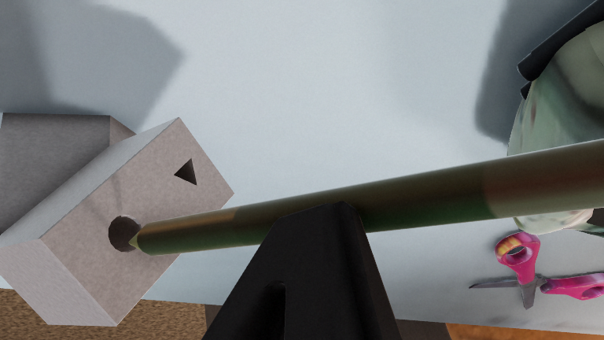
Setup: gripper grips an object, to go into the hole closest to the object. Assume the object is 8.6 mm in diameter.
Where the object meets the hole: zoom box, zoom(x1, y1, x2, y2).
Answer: zoom(80, 200, 190, 310)
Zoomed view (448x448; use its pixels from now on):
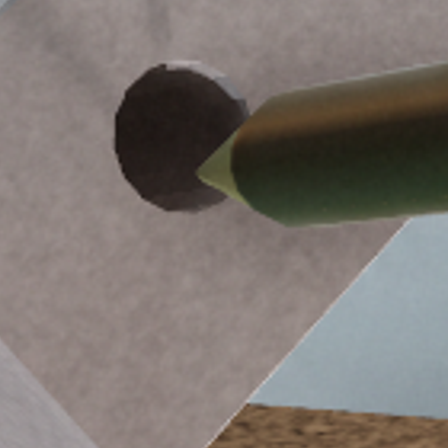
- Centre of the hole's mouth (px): [185, 136]
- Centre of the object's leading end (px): [202, 172]
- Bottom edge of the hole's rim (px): [198, 212]
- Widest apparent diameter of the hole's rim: 153 px
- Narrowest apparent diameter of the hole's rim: 139 px
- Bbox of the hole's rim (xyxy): [114, 60, 253, 212]
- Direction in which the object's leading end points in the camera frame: [-0.72, 0.16, 0.68]
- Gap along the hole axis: 2.5 mm
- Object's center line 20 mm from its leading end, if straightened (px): [370, 143]
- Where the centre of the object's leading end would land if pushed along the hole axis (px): [183, 176]
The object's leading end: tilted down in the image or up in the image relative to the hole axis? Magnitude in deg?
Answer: Up, 1 degree
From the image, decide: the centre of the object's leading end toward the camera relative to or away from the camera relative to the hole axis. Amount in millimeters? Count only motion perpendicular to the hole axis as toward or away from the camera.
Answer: Toward, 0.6 mm
